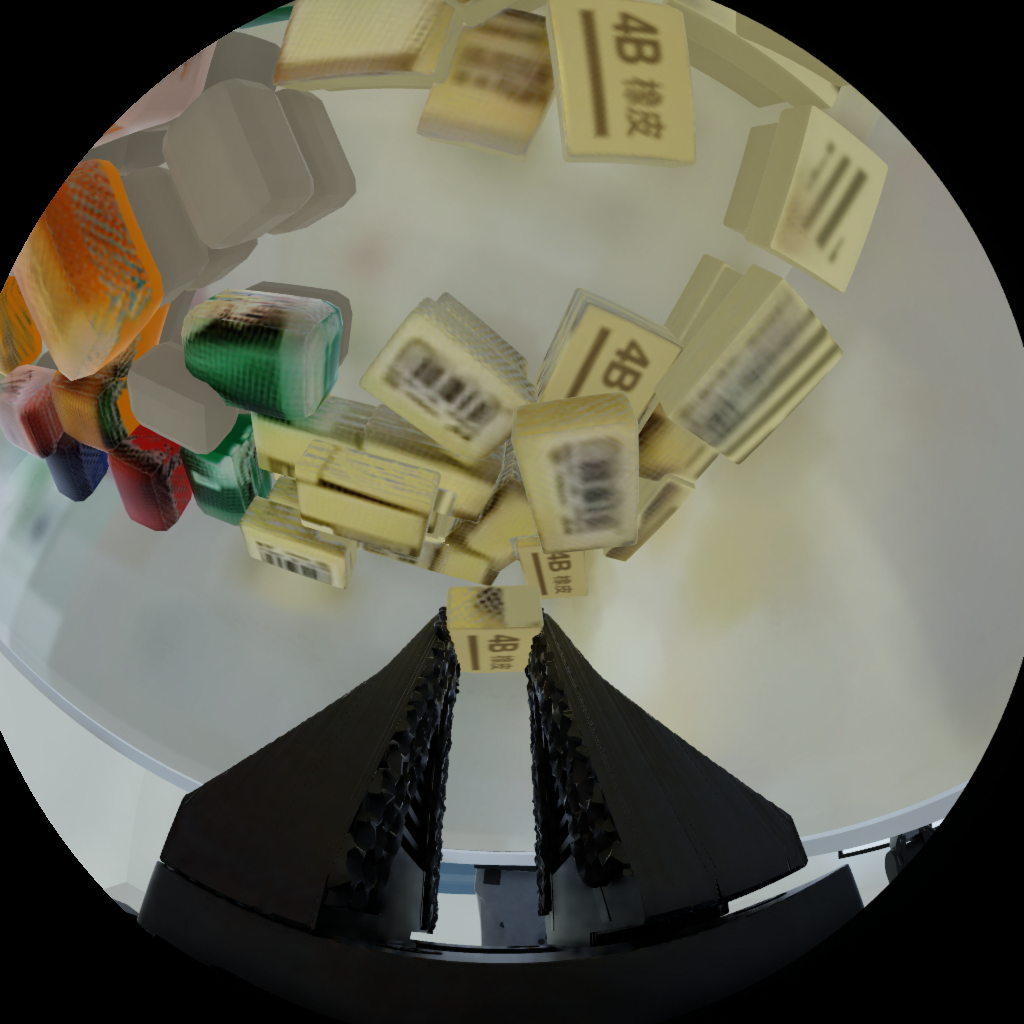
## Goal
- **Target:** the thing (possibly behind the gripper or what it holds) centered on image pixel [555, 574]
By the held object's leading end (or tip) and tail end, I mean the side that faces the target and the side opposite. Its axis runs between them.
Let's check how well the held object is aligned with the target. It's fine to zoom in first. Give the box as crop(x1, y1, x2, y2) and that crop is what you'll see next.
crop(260, 410, 600, 750)
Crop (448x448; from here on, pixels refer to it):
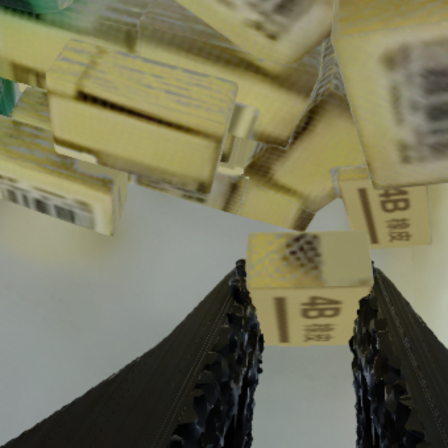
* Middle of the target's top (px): (388, 216)
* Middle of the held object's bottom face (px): (306, 270)
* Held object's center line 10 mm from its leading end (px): (308, 316)
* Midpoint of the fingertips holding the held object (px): (308, 287)
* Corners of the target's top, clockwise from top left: (334, 180), (428, 171), (433, 246), (356, 252)
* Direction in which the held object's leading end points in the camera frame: [-0.06, -0.75, 0.66]
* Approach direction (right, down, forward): [0.05, -0.72, 0.69]
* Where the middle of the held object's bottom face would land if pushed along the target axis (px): (312, 213)
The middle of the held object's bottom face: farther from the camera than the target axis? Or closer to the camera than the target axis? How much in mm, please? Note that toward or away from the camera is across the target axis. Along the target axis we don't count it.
0 mm
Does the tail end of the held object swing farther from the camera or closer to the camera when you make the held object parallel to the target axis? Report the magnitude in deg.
Closer, 2°
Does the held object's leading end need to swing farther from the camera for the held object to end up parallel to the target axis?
Yes
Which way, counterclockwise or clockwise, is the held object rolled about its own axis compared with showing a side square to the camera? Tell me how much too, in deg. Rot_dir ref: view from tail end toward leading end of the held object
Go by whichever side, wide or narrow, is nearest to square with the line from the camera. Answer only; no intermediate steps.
Clockwise, 1°
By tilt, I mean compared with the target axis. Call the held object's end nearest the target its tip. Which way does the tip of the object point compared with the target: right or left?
Left
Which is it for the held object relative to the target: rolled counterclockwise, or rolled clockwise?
Clockwise
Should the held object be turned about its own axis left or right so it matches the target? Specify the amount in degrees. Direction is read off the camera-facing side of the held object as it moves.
Left, 14°
